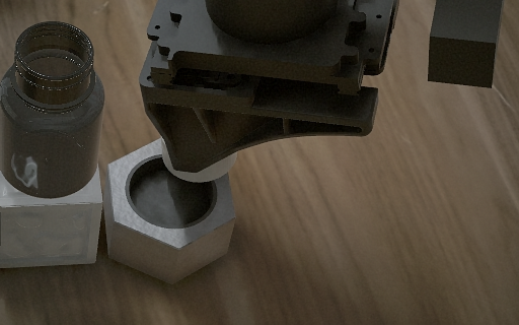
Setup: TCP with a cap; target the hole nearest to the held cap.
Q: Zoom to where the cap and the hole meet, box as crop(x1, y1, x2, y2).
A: crop(70, 50, 340, 320)
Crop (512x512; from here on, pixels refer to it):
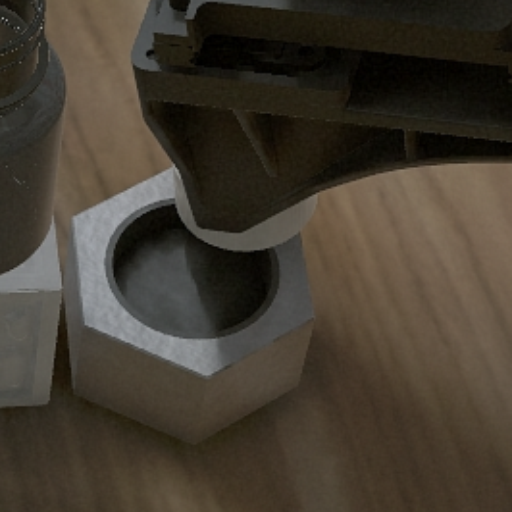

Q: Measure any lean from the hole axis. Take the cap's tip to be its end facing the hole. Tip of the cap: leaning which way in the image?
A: Right

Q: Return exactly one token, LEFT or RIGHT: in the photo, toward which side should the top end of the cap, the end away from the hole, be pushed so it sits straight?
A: RIGHT

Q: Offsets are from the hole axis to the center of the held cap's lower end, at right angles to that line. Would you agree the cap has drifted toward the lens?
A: No
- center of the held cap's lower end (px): (246,195)
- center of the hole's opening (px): (192,267)
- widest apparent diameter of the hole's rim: 161 px
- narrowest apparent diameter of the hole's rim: 128 px
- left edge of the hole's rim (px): (113,251)
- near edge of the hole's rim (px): (179,331)
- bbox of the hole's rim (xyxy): [112, 203, 271, 333]
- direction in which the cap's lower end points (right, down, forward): [0.00, 0.62, 0.78]
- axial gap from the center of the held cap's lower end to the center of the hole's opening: 0.81 cm
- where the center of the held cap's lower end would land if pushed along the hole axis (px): (242,213)
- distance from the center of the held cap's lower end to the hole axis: 2.28 cm
